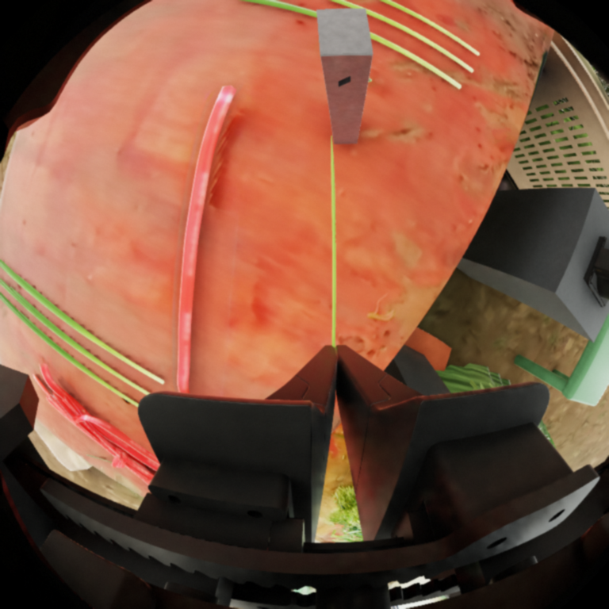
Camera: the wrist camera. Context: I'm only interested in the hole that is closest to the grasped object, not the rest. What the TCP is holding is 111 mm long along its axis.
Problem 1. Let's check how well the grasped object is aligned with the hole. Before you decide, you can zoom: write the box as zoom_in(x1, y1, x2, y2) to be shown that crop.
zoom_in(260, 40, 460, 240)
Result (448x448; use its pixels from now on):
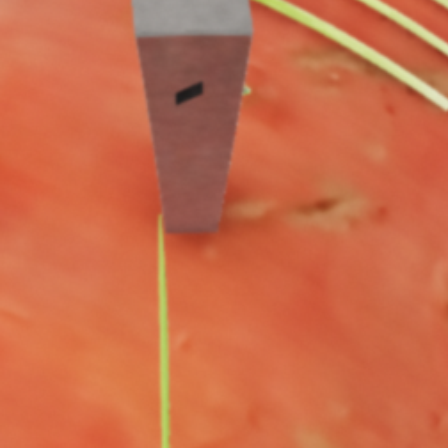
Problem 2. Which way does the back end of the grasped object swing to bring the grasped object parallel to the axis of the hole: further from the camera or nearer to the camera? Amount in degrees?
further, 8°
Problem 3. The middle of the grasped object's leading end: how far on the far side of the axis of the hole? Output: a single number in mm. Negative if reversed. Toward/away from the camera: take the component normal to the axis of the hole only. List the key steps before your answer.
Leading end at (160, 214), hole at (188, 93)
Gap along the axis ≈ 22.5 mm
Pushed straight in, it lands at (153, 104)
Its miss has a component of 9.2 px further from the camera
Scale that way ≈ 2.45 px/mm
Offset = 9.2 / 2.45 = 3.8 mm
Answer: 3.8
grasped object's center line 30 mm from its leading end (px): (164, 379)
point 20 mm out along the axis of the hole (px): (196, 193)
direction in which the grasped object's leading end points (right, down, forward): [-0.01, -0.98, -0.18]
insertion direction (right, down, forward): [-0.04, -0.95, -0.31]
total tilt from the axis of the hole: 8°
